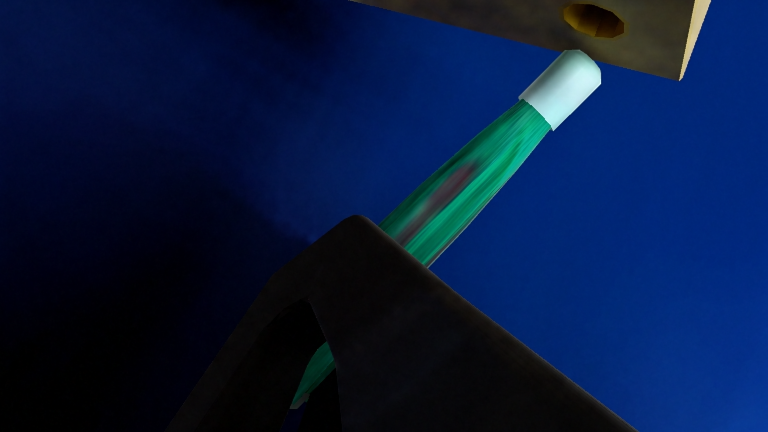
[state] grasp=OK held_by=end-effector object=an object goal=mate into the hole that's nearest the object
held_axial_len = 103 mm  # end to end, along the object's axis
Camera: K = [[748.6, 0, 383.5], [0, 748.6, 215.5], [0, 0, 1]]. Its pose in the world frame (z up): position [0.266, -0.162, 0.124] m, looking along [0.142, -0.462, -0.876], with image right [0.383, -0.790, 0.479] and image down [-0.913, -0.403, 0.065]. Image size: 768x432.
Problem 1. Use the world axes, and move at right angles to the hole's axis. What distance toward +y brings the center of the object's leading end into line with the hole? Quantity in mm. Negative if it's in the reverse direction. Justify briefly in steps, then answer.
Move to the right ≈ -1.1 mm, along [0.00, -0.79, 0.61]
Move further from the camera ≈ -5.1 mm, along [0.00, -0.61, -0.79]
y: -1.1 × -0.79 + -5.1 × -0.61 = 4.0 mm
Final answer: 4.0
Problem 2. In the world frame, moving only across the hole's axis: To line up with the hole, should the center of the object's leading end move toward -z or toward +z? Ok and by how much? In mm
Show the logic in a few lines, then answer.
Move to the right ≈ -1.1 mm, along [0.00, -0.79, 0.61]
Move further from the camera ≈ -5.1 mm, along [0.00, -0.61, -0.79]
z: -1.1 × 0.61 + -5.1 × -0.79 = 3.4 mm
Final answer: 3.4 mm +z
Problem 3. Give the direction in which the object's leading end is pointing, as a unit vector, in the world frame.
[0.90, -0.23, 0.38]
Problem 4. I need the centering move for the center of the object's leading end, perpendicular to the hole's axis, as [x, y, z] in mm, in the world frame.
[0.0, 4.0, 3.3]
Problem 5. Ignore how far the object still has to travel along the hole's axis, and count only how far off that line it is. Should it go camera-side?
Yes.
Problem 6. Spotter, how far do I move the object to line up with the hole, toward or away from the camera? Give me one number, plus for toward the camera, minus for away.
+5.1 mm
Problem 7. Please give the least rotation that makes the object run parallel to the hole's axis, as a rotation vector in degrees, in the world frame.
[0, 22, 13]
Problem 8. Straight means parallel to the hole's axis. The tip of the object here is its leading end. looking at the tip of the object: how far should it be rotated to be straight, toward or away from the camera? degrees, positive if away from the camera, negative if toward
+10°
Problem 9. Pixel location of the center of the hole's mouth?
(593, 21)
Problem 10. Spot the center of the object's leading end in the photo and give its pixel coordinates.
(589, 60)
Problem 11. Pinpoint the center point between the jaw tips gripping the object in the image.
(353, 278)
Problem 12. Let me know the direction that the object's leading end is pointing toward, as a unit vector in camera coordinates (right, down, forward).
[0.70, -0.70, -0.10]
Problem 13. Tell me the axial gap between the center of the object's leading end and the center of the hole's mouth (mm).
1.9
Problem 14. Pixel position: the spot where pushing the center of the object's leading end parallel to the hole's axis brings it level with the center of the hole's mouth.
(595, 44)
